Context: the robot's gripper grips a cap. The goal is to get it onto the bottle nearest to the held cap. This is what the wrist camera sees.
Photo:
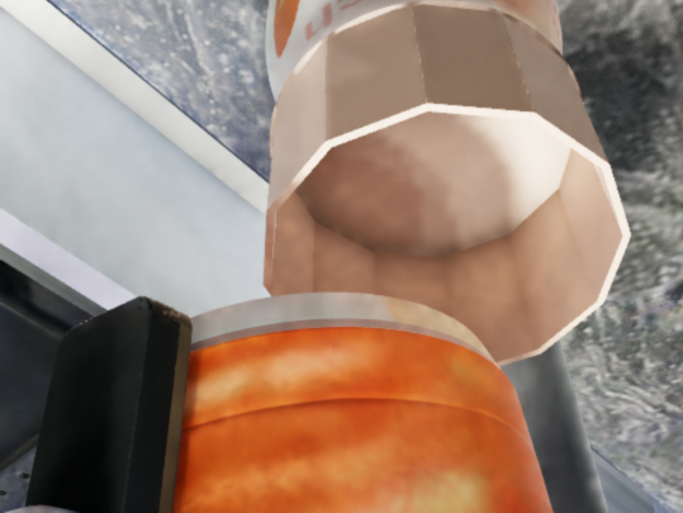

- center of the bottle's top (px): (445, 260)
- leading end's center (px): (299, 409)
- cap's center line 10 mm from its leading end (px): (304, 466)
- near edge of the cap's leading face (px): (280, 292)
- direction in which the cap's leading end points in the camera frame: [-0.16, -0.74, 0.65]
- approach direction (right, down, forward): [-0.07, -0.63, 0.77]
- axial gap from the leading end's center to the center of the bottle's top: 20 mm
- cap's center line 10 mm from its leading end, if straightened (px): (297, 461)
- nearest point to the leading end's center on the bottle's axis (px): (458, 344)
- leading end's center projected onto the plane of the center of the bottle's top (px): (302, 323)
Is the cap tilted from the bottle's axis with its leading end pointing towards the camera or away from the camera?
towards
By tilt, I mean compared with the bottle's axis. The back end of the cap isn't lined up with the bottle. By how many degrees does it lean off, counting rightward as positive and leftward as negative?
+5.5°
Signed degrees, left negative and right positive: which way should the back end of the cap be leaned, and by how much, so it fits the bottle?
-5.5°
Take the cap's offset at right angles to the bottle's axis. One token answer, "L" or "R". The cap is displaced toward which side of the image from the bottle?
L
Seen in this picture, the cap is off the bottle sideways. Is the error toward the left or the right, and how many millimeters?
Toward the left, 26 mm
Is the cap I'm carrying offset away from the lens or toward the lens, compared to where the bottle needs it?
It's offset away from the lens.
